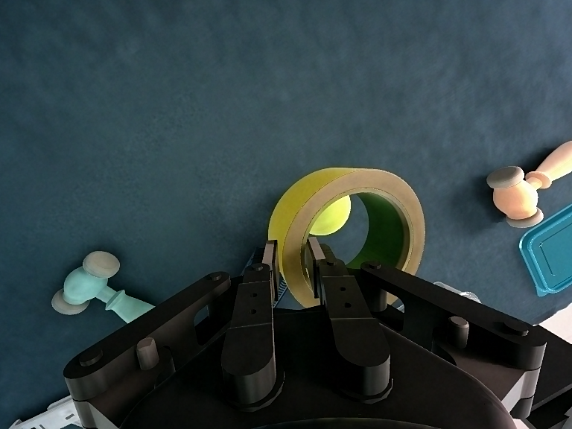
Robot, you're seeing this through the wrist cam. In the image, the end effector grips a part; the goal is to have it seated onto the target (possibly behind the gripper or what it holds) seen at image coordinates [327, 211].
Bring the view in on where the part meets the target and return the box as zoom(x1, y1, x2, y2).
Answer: zoom(240, 110, 440, 310)
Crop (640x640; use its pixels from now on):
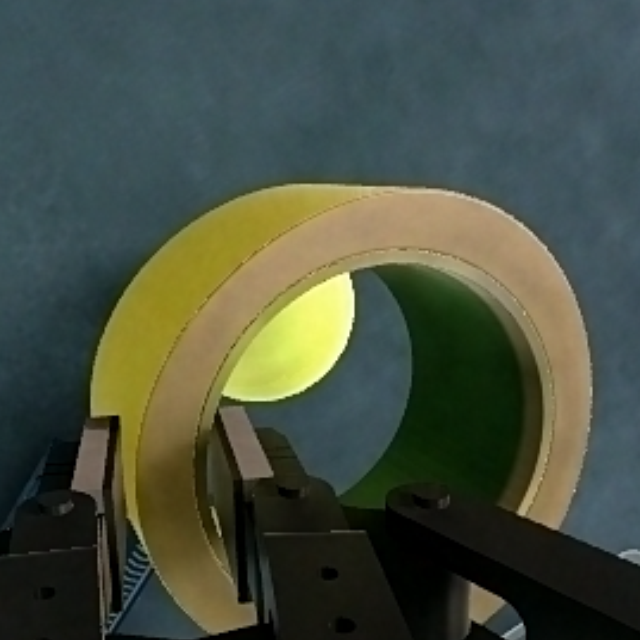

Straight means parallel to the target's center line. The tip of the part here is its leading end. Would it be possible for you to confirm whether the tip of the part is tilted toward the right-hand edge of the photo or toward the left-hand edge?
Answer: It is tilted toward the left-hand edge.

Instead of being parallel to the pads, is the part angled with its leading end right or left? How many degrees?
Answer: left, 13°

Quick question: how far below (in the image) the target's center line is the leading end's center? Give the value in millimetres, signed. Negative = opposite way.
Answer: +8.9

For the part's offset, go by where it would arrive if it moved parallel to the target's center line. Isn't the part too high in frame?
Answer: No

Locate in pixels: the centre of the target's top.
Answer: (278, 325)

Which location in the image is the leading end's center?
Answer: (284, 383)

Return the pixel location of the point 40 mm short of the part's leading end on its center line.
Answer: (361, 432)

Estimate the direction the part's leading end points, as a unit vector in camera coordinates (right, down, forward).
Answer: [-0.24, -0.20, 0.95]

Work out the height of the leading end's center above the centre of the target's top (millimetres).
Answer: 31.2 mm

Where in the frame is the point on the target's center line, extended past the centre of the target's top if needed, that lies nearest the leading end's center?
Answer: (307, 350)
